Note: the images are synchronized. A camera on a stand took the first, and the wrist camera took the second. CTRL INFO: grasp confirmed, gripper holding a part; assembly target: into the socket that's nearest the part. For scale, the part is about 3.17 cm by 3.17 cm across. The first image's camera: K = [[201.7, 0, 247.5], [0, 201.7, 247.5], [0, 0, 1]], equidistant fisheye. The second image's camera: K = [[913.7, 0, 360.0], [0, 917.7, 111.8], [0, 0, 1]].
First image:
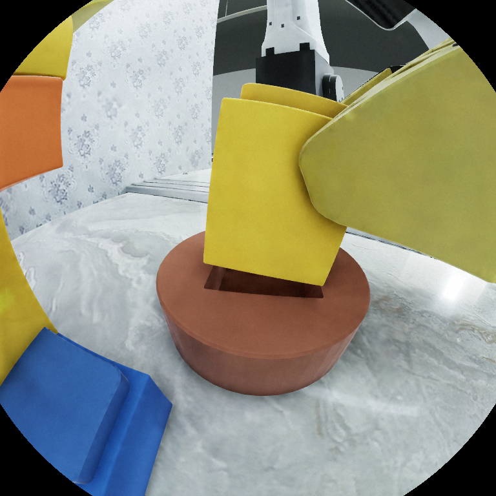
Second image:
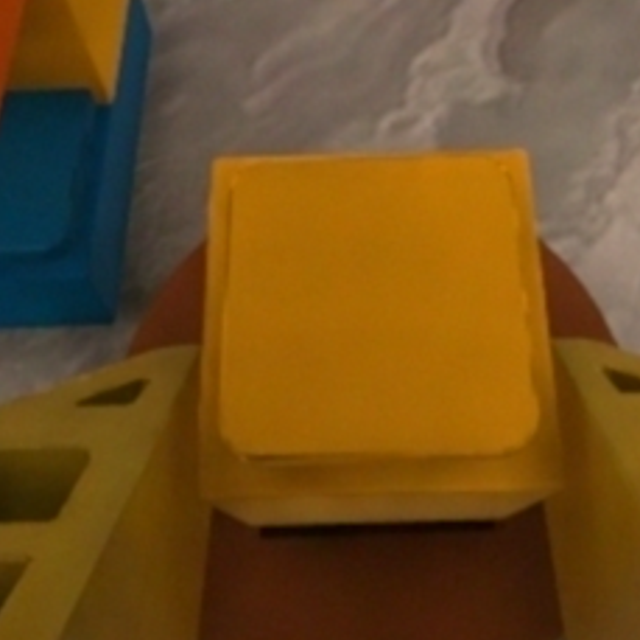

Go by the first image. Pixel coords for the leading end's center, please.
(266, 246)
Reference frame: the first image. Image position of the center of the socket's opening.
(265, 261)
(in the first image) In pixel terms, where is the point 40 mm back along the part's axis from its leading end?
(294, 115)
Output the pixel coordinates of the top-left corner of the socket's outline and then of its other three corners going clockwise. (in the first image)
(226, 237), (306, 243), (324, 298), (203, 288)
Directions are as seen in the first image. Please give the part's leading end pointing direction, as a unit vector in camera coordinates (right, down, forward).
[-0.16, 0.86, 0.48]
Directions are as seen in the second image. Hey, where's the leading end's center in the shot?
(373, 387)
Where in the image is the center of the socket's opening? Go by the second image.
(372, 402)
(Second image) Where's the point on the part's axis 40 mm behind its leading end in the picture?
(374, 304)
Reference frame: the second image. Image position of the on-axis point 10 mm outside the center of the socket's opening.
(372, 377)
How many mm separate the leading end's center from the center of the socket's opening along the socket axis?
5.6 mm
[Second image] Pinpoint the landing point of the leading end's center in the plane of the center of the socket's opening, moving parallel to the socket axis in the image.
(373, 400)
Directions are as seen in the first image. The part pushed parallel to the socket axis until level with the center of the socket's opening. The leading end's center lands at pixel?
(265, 261)
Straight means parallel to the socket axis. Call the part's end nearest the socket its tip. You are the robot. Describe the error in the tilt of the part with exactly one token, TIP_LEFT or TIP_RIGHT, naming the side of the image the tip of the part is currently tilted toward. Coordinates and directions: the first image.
TIP_LEFT
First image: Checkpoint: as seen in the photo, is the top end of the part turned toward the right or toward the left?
right
